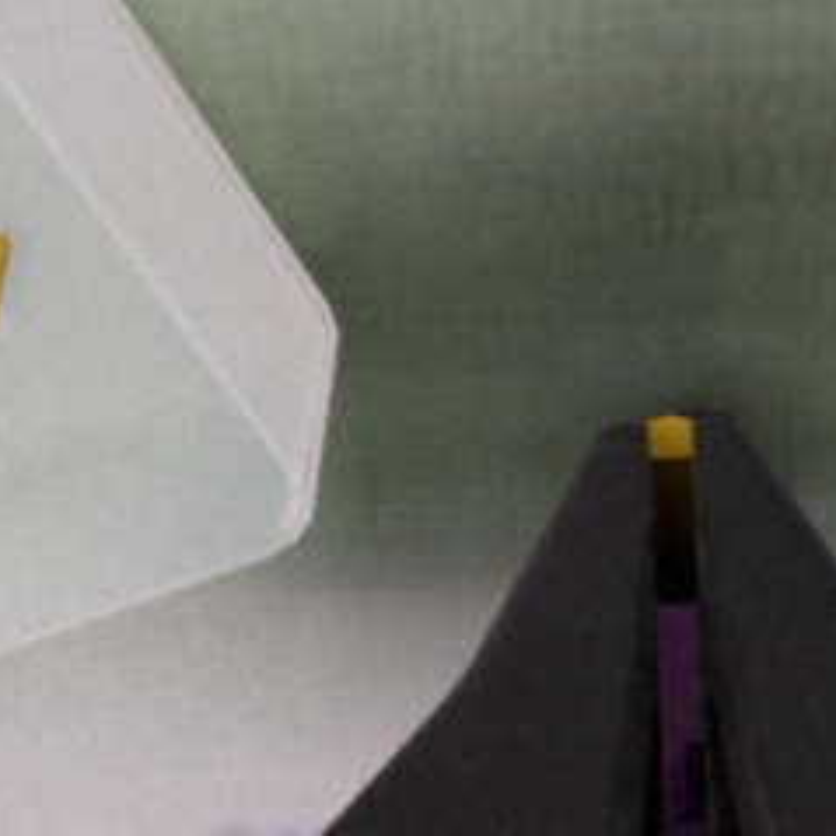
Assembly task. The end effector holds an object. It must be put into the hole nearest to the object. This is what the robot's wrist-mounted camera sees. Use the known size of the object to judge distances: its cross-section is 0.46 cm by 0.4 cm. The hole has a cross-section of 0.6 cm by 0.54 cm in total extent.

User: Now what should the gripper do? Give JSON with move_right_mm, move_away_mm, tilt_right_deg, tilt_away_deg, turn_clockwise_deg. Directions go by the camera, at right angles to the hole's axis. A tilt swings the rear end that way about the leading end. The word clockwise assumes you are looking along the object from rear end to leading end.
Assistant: {"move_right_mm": 1.9, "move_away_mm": -5.1, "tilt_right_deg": 0, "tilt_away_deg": -1, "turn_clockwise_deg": 0}
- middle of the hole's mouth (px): (711, 781)
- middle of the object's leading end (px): (675, 576)
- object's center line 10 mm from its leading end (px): (670, 458)
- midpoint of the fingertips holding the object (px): (671, 495)
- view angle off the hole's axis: 37 deg
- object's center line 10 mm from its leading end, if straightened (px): (670, 460)
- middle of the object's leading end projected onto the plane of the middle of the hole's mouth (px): (681, 716)
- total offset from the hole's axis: 5 mm
